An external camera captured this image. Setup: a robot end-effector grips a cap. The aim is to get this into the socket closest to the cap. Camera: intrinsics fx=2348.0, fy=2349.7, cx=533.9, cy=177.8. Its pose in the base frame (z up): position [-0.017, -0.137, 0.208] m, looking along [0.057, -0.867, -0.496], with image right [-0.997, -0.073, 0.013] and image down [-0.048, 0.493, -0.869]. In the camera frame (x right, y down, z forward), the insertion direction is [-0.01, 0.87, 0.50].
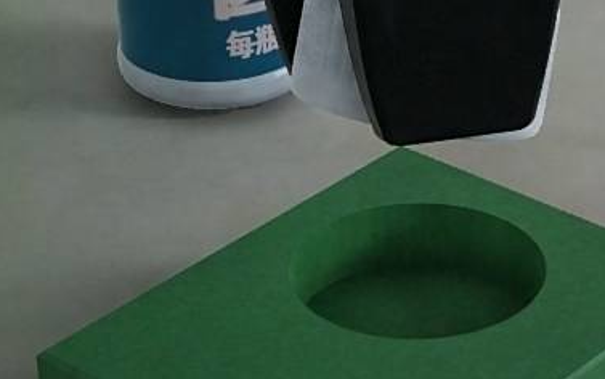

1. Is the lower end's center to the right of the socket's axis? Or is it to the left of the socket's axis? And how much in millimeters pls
0.1 mm left
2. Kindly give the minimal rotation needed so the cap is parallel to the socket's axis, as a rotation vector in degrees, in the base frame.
[-18, 8, 0]
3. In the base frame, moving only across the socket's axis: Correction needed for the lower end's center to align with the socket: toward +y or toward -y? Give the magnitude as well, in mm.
0.4 mm -y
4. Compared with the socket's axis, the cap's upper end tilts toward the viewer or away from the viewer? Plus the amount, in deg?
17° away
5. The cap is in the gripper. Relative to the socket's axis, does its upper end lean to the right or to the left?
Right
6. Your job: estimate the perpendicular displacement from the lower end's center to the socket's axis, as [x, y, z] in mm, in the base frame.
[-0.1, -0.4, 0.0]
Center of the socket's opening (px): (418, 268)
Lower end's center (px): (415, 108)
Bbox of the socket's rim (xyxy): [289, 203, 545, 338]
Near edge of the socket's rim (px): (419, 339)
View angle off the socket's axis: 58°
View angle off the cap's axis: 79°
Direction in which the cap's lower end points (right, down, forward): [-0.18, 0.96, 0.21]
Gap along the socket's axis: 26.7 mm
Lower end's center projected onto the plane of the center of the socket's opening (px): (417, 269)
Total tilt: 20°
